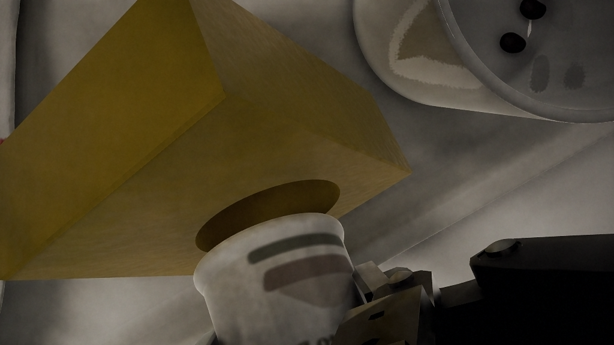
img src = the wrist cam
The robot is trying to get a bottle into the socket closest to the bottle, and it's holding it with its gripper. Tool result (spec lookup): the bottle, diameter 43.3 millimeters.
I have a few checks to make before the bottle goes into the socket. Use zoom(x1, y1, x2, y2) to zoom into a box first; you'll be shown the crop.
zoom(90, 45, 390, 345)
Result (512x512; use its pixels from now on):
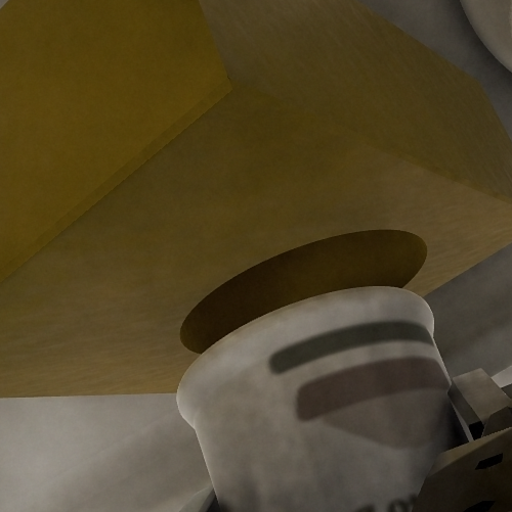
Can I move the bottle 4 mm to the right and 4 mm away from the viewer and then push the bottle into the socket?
Not yet. Tilt the bottle's tail end 5° away from the viewer, pivoting on its leading end. Then make that move, and slide it straight in.
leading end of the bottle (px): (306, 355)
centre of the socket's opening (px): (307, 297)
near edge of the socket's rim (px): (291, 249)
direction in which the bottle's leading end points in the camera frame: [-0.36, -0.81, 0.47]
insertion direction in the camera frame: [-0.37, -0.84, 0.39]
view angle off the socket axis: 70°
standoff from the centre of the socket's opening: 11 mm
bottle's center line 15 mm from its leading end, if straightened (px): (338, 442)
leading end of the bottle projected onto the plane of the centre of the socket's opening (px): (284, 297)
